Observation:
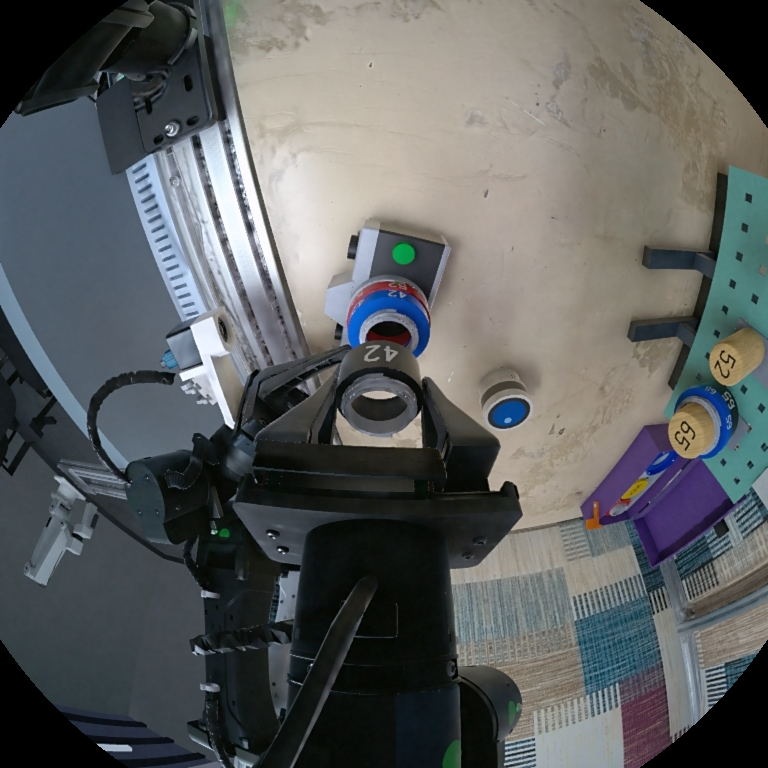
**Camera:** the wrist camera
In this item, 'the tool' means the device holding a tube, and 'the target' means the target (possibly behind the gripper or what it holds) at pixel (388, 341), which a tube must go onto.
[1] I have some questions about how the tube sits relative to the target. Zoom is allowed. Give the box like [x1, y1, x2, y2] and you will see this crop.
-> [320, 290, 460, 430]
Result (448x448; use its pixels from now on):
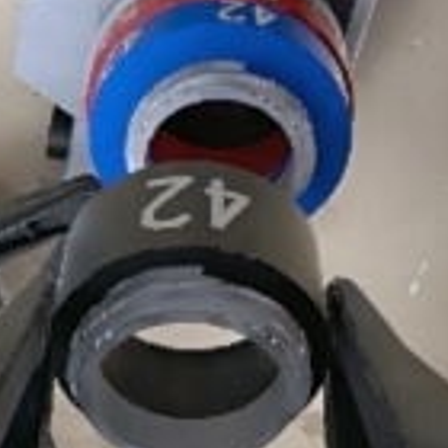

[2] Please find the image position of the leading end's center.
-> [192, 267]

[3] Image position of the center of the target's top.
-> [219, 164]

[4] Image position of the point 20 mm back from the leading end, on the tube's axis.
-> [190, 335]

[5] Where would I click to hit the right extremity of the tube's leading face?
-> [319, 270]

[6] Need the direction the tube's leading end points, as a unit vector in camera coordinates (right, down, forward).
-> [0.01, -0.65, 0.76]

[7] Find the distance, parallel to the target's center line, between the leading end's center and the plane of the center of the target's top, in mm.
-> 32.2 mm

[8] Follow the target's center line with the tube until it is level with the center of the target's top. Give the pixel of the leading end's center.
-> [196, 175]

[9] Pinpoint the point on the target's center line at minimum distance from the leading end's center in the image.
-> [217, 255]

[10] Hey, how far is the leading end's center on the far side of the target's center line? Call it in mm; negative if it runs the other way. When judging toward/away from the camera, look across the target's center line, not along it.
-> 3.1

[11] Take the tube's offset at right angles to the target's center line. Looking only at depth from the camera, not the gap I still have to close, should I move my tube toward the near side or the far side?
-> Toward the near side.

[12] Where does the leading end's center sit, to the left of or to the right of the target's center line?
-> left

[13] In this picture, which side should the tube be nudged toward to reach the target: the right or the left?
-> It should be nudged toward the right.
